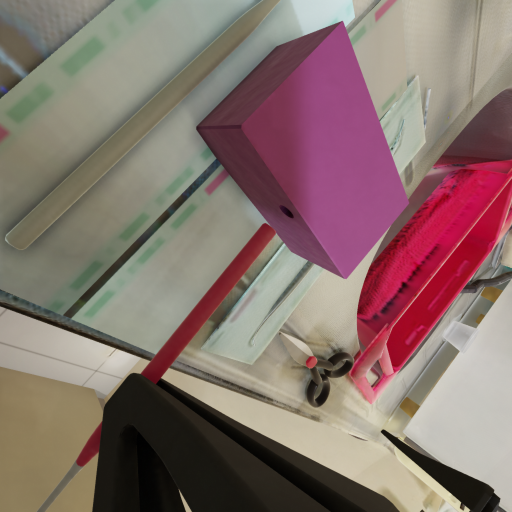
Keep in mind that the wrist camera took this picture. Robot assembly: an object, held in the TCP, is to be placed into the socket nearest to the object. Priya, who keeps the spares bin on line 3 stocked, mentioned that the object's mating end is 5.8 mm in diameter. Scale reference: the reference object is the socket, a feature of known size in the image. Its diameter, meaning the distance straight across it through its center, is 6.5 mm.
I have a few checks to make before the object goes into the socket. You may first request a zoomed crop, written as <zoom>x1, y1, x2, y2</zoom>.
<zoom>190, 160, 320, 290</zoom>
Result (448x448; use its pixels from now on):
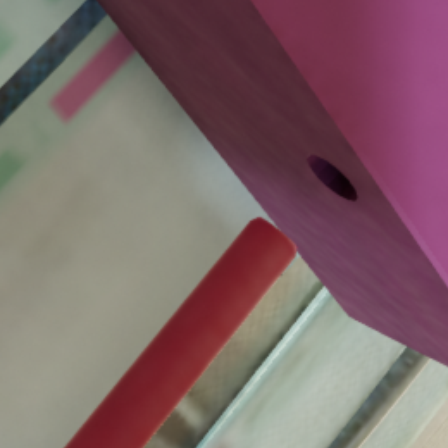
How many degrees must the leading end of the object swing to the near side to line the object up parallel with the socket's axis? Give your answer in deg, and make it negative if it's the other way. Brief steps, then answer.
If it were straight, the object would be seen about 77° from end-on
It's seen about 84° from end-on
Its back end leans 84 - 77 = 7° to the far side, so its leading end points to the near side
Final answer: -7
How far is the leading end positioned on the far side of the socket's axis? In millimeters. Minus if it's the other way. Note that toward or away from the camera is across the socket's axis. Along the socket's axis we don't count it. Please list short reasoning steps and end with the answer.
Leading end at [278, 232], socket at [332, 177]
Gap along the axis ≈ 8.3 mm
Pushed straight in, it lands at [336, 167]
Its miss has a component of 10.0 px to the near side
Scale that way ≈ 3.21 px/mm
Offset = 10.0 / 3.21 = 3.1 mm
Final answer: -3.1
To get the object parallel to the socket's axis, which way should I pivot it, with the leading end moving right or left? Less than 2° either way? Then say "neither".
Right
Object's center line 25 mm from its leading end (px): [110, 441]
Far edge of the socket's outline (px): [325, 185]
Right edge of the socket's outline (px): [356, 200]
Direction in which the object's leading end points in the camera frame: [0.63, -0.78, 0.00]
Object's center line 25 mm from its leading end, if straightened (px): [96, 434]
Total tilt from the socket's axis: 8°
